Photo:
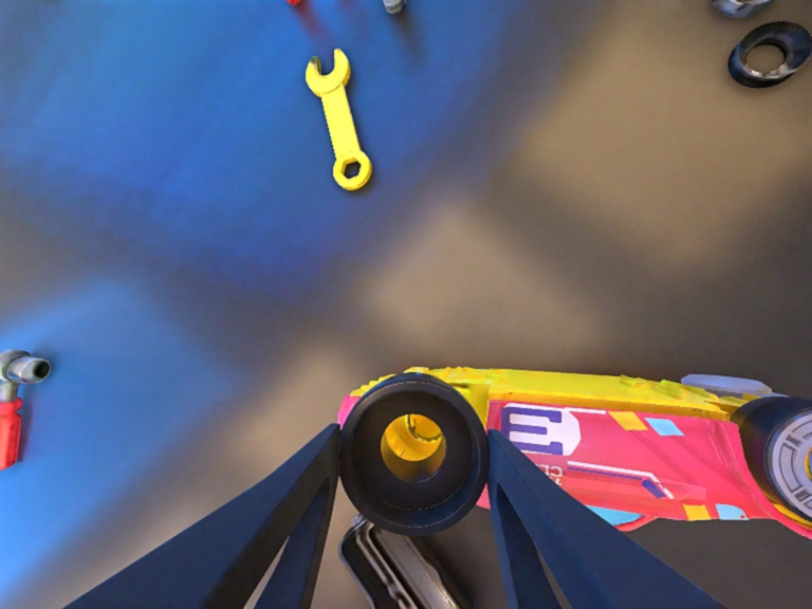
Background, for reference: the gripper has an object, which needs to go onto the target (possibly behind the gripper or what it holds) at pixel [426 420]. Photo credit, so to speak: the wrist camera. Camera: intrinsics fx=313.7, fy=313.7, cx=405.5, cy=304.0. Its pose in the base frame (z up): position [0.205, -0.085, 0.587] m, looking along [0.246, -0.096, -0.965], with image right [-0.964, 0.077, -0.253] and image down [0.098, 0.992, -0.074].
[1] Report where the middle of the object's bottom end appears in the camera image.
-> [413, 431]

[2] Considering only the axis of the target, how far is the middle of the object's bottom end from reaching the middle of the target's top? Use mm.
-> 26.2 mm

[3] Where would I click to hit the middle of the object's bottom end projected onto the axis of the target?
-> [413, 440]

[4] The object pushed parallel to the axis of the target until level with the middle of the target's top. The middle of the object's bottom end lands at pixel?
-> [426, 413]

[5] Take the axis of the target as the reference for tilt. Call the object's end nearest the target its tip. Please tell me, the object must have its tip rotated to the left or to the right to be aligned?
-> To the right.

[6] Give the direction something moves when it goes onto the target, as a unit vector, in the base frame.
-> [0.00, 0.00, -1.00]

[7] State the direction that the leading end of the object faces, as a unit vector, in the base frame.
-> [0.22, -0.04, -0.97]

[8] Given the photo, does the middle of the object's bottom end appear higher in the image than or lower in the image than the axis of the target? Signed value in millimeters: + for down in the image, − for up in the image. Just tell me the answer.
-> -3.3

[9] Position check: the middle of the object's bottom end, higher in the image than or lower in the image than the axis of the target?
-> Higher

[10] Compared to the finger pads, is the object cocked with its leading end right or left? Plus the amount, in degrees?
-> Right, 0.2°

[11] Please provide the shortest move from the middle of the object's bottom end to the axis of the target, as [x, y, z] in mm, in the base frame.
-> [0.4, 3.2, 0.0]
